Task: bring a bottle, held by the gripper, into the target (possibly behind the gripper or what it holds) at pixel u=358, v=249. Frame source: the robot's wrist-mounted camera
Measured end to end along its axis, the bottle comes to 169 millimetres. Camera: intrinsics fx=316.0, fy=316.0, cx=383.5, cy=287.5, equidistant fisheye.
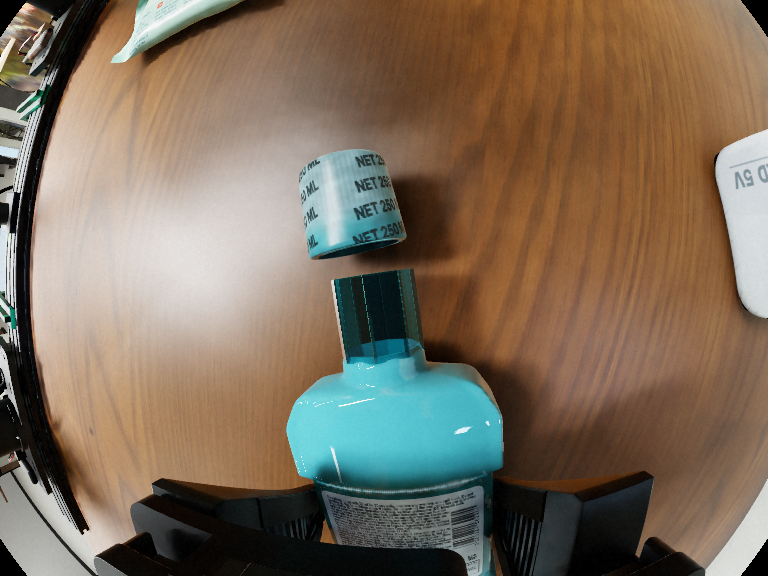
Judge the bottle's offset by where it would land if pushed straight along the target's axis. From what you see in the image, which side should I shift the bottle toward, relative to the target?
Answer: The left

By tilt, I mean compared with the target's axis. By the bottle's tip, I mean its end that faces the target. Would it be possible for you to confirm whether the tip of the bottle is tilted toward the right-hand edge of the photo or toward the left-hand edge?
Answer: It is tilted toward the right-hand edge.

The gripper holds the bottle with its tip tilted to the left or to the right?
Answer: The tip is tilted to the right.
